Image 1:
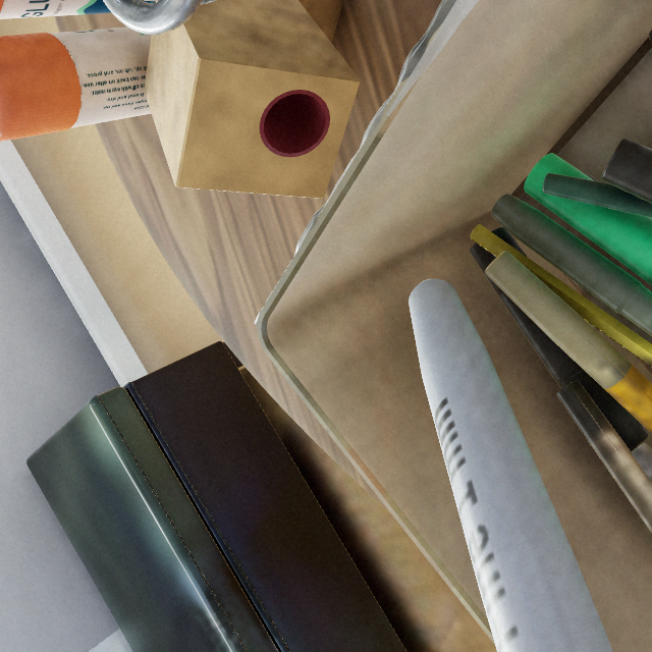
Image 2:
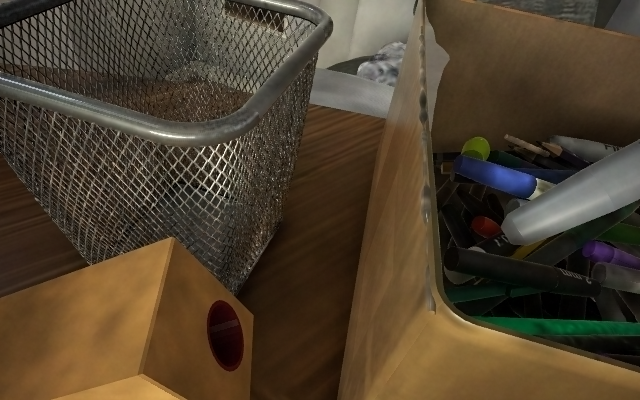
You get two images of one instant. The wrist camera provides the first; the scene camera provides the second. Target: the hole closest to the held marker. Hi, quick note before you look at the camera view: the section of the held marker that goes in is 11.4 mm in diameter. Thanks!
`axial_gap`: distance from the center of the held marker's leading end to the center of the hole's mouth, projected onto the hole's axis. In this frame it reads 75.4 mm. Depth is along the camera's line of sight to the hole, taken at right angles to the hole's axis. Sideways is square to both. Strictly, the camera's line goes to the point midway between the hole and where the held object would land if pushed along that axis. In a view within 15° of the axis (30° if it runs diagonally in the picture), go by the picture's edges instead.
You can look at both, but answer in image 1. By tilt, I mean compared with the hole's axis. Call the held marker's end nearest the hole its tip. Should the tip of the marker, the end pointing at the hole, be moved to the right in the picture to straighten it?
No
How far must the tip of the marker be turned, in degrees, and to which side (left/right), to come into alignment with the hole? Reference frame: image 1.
8 degrees, left
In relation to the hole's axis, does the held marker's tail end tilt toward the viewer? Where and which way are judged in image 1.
Yes
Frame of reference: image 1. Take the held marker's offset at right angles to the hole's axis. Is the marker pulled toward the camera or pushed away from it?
pulled
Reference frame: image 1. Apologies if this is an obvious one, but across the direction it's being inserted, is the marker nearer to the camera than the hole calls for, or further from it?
nearer
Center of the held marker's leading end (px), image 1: (429, 289)
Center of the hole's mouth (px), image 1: (295, 124)
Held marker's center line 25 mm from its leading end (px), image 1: (460, 379)
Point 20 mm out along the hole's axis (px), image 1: (318, 164)
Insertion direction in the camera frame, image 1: [-0.30, -0.65, 0.70]
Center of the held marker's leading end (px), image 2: (505, 235)
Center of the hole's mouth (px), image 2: (226, 334)
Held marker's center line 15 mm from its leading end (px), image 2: (567, 205)
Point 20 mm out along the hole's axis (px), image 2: (295, 314)
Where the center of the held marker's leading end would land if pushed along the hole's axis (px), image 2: (232, 317)
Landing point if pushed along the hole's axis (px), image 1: (309, 102)
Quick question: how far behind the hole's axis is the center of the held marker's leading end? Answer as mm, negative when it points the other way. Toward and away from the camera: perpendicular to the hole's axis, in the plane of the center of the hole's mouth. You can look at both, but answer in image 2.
+5.3
